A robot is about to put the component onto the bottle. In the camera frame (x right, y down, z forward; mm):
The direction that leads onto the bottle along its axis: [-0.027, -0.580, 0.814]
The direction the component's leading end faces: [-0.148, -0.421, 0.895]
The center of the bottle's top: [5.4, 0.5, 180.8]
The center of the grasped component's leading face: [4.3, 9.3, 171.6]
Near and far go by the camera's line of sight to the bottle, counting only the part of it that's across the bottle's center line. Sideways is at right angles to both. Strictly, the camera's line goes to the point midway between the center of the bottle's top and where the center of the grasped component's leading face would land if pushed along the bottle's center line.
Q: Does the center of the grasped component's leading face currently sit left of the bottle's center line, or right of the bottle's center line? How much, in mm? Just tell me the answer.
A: left, 2 mm
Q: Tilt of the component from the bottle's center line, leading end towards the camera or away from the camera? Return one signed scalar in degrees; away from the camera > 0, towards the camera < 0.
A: +10
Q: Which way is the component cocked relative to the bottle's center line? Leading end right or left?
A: left
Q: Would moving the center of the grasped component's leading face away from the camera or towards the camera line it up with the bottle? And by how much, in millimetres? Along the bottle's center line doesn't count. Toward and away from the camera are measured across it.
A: towards, 2 mm
